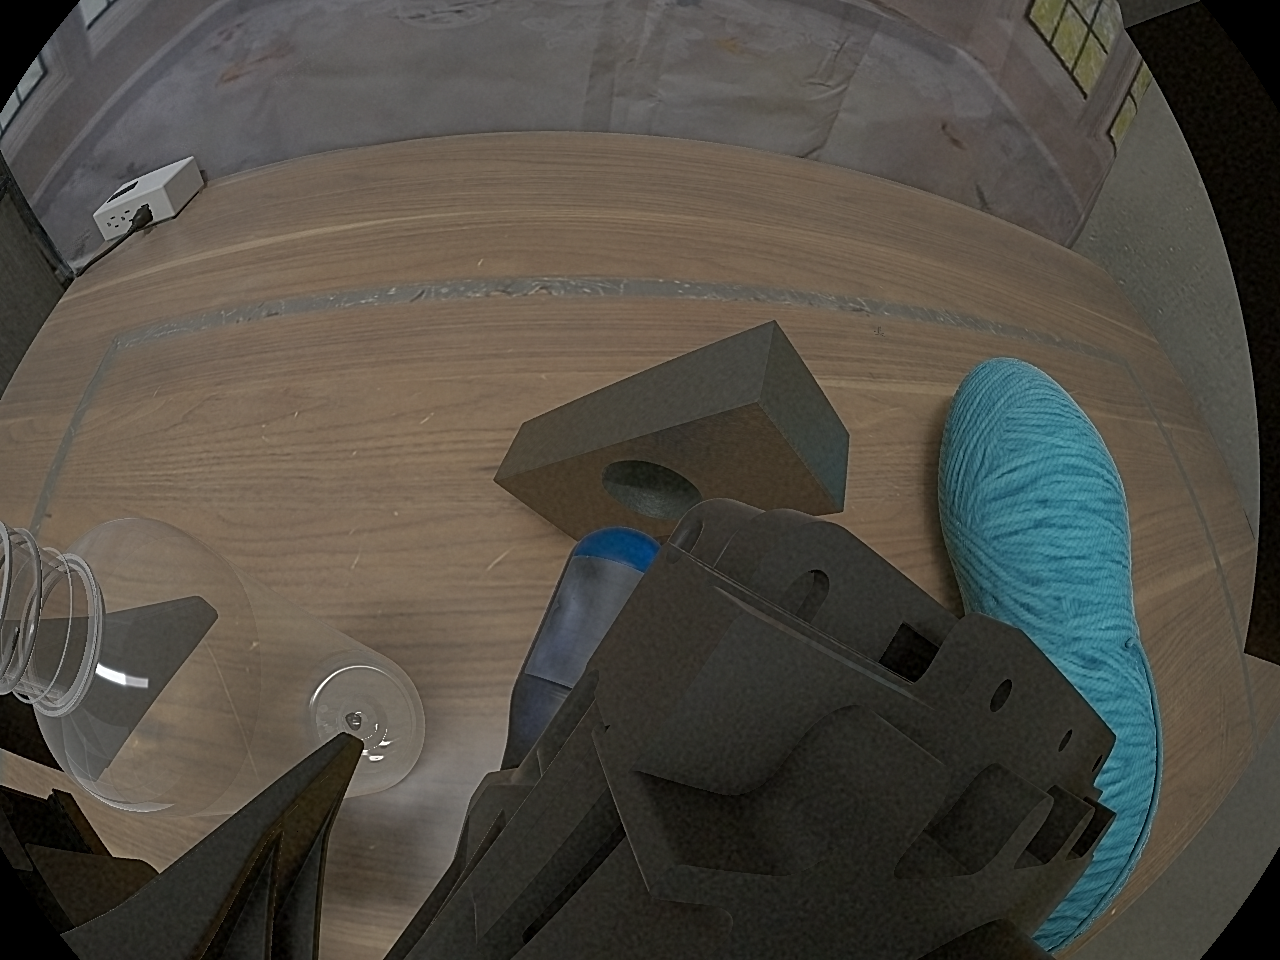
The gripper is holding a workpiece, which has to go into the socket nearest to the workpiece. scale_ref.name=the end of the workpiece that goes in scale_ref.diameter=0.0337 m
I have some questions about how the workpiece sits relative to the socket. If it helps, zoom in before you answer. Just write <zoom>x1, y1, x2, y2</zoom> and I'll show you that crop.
<zoom>470, 420, 800, 750</zoom>
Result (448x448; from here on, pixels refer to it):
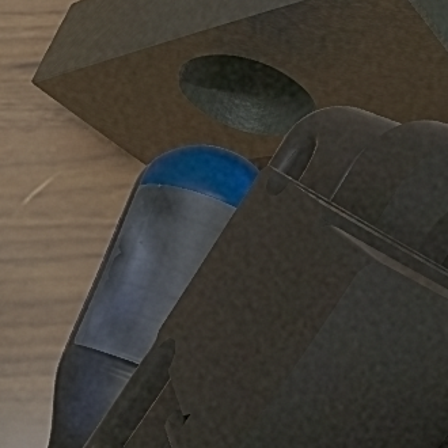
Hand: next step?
It's lined up and straight, so push it straight in.
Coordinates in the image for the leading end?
(224, 158)
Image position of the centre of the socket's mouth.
(246, 98)
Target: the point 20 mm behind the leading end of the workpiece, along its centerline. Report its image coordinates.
(195, 237)
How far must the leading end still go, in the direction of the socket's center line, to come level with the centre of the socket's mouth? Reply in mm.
16.8 mm
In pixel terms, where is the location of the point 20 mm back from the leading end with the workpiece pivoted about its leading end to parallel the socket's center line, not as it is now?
(197, 237)
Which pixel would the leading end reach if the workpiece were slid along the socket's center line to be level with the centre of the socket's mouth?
(245, 98)
